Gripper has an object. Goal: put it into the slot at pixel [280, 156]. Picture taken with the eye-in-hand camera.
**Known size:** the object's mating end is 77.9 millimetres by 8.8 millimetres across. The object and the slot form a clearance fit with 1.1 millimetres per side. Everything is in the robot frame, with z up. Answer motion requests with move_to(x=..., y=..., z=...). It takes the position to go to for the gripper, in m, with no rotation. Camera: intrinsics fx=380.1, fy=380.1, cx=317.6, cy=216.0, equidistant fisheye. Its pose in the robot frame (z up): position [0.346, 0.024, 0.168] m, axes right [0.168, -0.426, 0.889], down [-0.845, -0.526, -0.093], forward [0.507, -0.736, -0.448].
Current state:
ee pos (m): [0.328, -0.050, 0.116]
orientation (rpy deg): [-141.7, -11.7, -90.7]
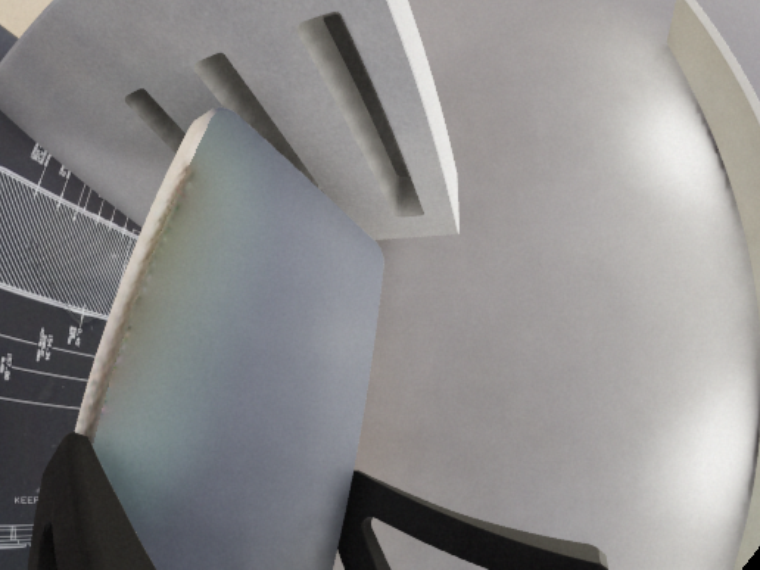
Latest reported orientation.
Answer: [-141.7, -11.7, -90.7]

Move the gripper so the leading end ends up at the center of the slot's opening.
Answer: move_to(x=0.340, y=-0.047, z=0.105)

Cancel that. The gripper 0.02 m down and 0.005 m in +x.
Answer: move_to(x=0.333, y=-0.050, z=0.096)
